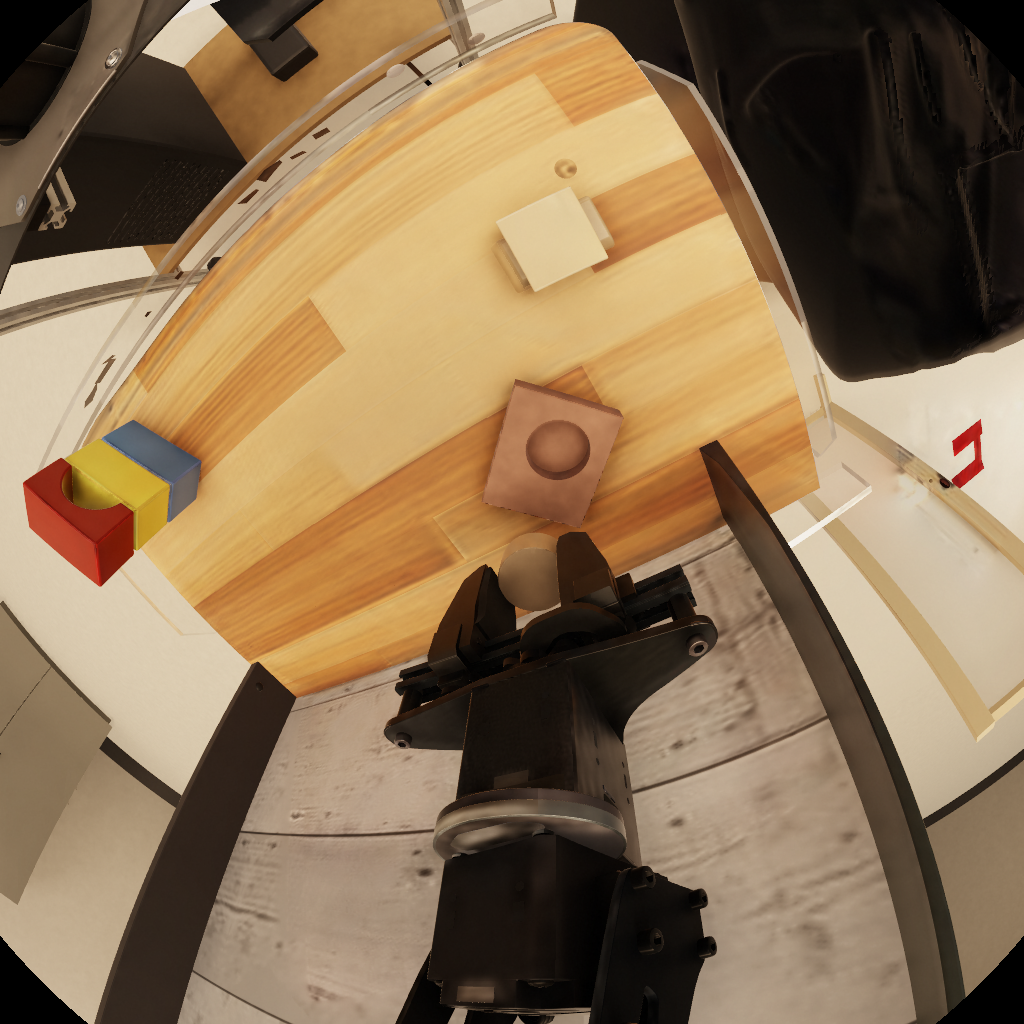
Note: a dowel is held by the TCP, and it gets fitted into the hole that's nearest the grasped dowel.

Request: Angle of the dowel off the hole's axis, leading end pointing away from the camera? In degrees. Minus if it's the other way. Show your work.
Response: If it were straight, the dowel would be seen about 36° from end-on
It's seen about 26° from end-on
Its back end leans 36 - 26 = 10° toward the camera, so its leading end points away from the camera
Answer: 10

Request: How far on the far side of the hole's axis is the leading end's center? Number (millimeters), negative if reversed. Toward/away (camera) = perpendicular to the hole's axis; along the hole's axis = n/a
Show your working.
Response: Leading end at [535, 563], hole at [558, 450]
Gap along the axis ≈ 33.9 mm
Pushed straight in, it lands at [536, 520]
Its miss has a component of 68.2 px away from the camera
Scale that way ≈ 2.04 px/mm
Offset = 68.2 / 2.04 = 33.4 mm
Answer: 33.4

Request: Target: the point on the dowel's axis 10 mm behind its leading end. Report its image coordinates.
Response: [534, 575]

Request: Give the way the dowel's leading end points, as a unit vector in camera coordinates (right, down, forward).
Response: [0.09, -0.34, 0.94]

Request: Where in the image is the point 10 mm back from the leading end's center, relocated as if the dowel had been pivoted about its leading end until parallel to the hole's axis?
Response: [535, 579]

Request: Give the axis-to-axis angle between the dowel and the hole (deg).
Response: 10
